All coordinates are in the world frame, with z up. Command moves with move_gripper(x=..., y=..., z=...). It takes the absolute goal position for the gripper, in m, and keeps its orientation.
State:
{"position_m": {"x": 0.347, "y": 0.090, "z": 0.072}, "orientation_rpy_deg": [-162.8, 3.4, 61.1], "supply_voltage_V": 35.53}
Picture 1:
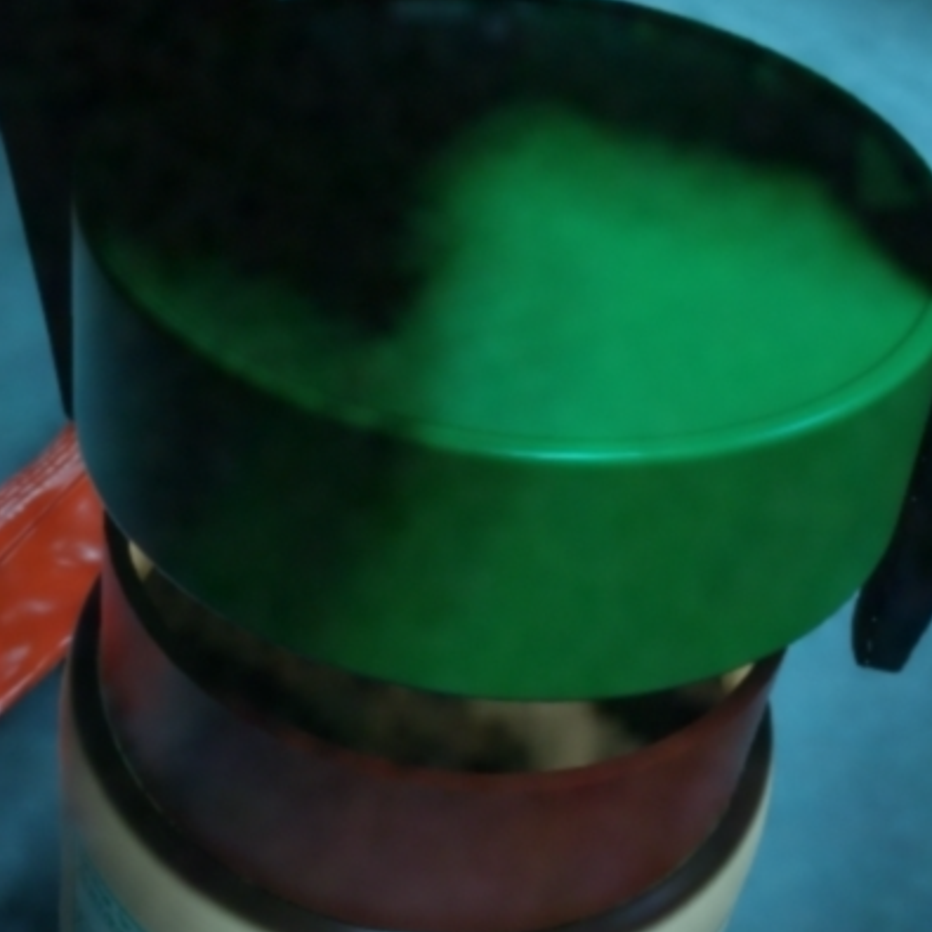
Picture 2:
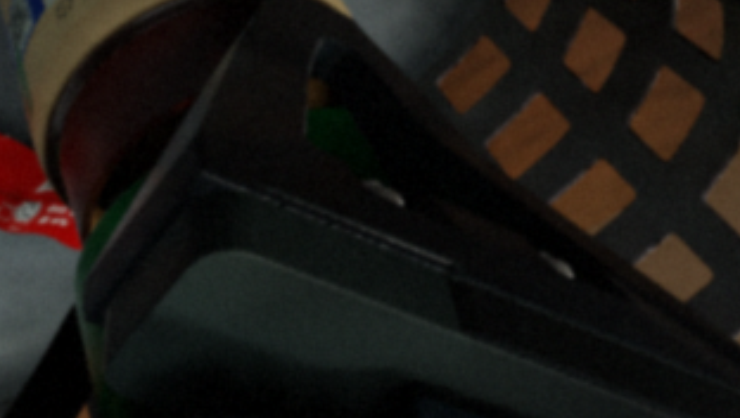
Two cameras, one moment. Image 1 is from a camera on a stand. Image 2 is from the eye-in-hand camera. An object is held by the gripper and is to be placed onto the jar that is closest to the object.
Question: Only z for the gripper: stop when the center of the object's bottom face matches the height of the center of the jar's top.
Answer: move_gripper(x=0.347, y=0.090, z=0.060)

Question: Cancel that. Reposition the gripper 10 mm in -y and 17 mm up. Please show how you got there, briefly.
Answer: Now at {"x": 0.347, "y": 0.090, "z": 0.072}
Move by {"x": 0.000, "y": -0.010, "z": 0.017}
x: 0.347 + 0.000 = 0.347
y: 0.090 - 0.010 = 0.080
z: 0.072 + 0.017 = 0.089
Answer: move_gripper(x=0.347, y=0.080, z=0.089)
